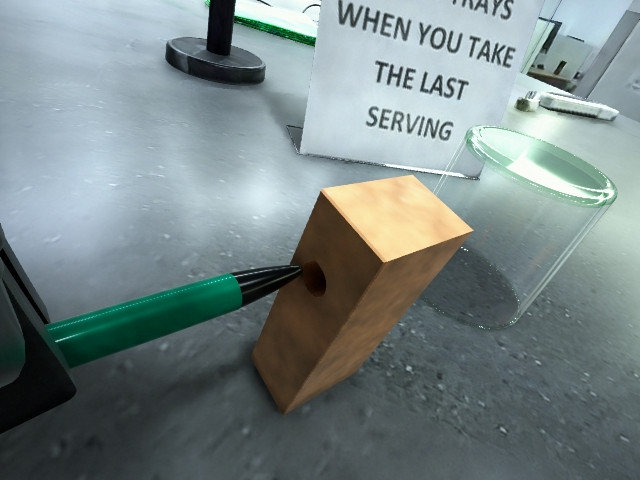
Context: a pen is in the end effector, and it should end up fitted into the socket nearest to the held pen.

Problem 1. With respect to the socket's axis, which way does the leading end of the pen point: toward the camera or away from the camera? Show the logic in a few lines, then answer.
If it were straight, the pen would be seen about 57° from end-on
It's seen about 54° from end-on
Its tail end leans 57 - 54 = 3° toward the camera, so its leading end points away from the camera
Answer: away

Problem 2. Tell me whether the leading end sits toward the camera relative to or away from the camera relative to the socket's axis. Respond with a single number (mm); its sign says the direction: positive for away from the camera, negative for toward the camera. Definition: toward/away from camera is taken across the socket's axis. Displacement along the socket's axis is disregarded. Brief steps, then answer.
Leading end at [298, 270], socket at [314, 278]
Gap along the axis ≈ 0.3 mm
Pushed straight in, it lands at [299, 270]
Its miss has a component of 11.7 px away from the camera
Scale that way ≈ 1.91 px/mm
Offset = 11.7 / 1.91 = 6.1 mm
Answer: 6.1

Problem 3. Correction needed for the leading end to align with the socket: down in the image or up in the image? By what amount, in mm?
3.7 mm down
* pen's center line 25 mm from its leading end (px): [222, 294]
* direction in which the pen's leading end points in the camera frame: [0.74, -0.20, 0.64]
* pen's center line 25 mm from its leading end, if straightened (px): [220, 294]
